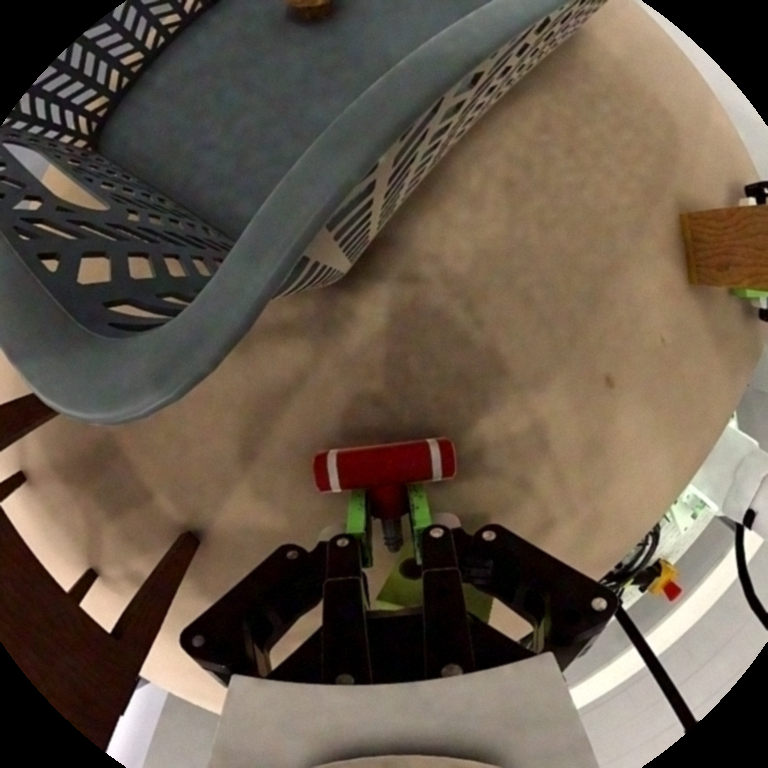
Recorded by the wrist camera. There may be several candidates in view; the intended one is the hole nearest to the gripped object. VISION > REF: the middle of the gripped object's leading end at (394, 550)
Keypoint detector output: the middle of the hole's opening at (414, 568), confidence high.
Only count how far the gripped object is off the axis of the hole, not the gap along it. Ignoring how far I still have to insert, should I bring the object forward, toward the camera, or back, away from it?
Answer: I should bring it forward.

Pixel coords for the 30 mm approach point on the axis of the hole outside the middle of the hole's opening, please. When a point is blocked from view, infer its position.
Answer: (411, 527)

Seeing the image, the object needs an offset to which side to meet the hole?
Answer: The right

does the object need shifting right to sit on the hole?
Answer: yes

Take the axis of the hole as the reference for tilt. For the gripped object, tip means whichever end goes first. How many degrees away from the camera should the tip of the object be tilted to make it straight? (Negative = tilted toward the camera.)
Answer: 14°

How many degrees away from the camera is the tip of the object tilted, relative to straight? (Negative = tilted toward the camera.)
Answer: -14°

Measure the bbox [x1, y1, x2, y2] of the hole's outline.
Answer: [402, 559, 427, 577]

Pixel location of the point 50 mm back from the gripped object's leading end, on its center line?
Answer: (383, 459)

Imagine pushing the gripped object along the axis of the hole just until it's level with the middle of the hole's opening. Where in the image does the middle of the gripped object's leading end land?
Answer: (396, 566)

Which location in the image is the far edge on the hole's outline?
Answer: (413, 559)
